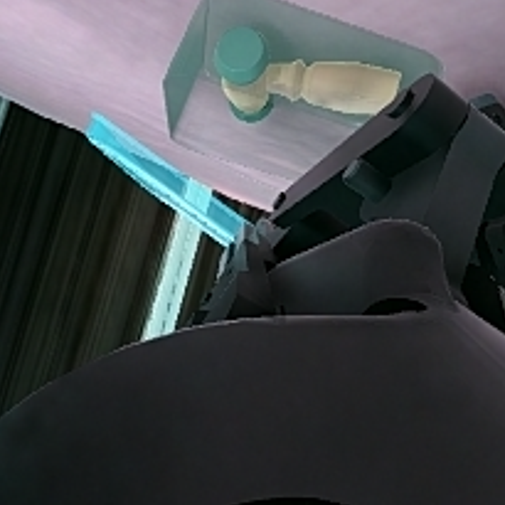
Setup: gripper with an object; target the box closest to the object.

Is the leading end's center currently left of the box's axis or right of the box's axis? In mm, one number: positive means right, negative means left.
-23.9
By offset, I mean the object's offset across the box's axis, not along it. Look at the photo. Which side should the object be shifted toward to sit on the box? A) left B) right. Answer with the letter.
B
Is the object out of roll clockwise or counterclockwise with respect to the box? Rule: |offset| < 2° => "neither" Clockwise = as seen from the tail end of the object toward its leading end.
counterclockwise
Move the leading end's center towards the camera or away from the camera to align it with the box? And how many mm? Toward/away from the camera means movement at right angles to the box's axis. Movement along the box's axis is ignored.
Can't tell exactly from this view: probably between 10.0 mm towards and 6.0 mm away. I'd look again from closer, or from another side.
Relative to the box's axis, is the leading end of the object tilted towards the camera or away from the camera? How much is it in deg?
towards, 1°
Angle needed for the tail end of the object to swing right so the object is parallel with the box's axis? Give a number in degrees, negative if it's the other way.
22
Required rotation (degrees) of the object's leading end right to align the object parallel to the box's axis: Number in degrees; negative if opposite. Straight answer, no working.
-22
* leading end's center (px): (222, 217)
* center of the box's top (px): (284, 149)
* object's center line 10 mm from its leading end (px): (212, 232)
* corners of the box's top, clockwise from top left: (159, 63), (458, 158), (355, 198), (170, 143)
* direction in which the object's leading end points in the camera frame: [0.59, -0.81, 0.03]
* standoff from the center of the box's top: 44.1 mm
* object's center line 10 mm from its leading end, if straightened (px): (218, 235)
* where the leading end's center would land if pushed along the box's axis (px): (242, 142)
